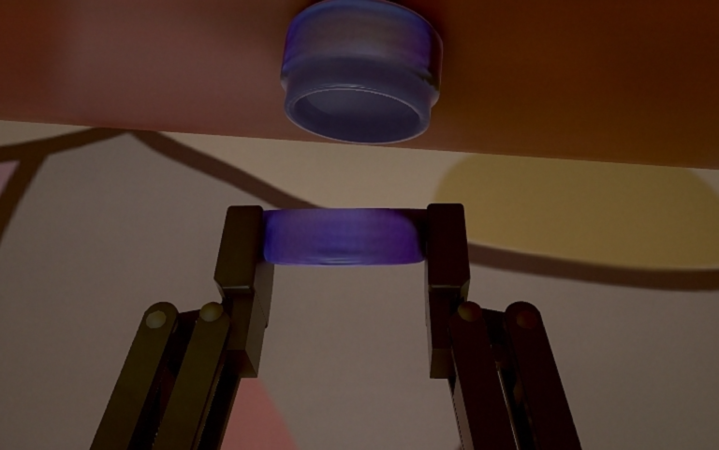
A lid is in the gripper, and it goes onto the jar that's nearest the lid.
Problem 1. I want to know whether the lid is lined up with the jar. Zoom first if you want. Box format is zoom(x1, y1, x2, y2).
zoom(210, 0, 530, 320)
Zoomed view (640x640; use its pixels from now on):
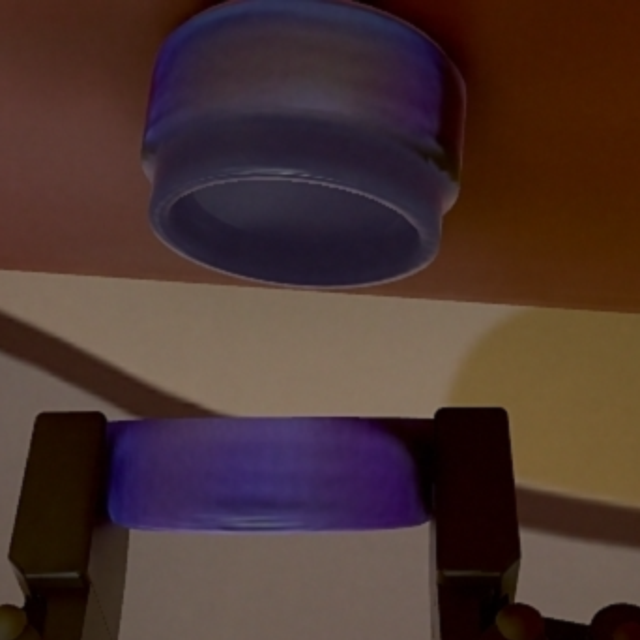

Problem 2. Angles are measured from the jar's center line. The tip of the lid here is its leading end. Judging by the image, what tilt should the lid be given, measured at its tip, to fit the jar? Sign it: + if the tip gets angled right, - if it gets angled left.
6.5°

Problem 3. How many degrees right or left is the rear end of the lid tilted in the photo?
6.5° right.

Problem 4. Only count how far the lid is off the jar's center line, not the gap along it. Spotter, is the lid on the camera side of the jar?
No

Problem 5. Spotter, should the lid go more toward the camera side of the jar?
Yes

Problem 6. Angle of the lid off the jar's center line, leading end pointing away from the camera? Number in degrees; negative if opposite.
-12.9

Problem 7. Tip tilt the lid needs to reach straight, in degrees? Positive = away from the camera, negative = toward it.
+12.9°
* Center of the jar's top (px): (293, 236)
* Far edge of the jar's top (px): (288, 287)
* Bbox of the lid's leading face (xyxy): [106, 416, 438, 424]
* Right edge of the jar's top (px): (439, 252)
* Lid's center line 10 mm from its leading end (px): (274, 516)
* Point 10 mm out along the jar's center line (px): (284, 326)
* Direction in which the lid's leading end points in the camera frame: [-0.01, -1.00, 0.00]
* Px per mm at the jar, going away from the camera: 3.6
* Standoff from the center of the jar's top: 19.4 mm
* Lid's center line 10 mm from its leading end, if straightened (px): (263, 514)
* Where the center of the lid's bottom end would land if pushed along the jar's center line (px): (291, 249)
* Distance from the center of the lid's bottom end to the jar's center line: 3.7 mm
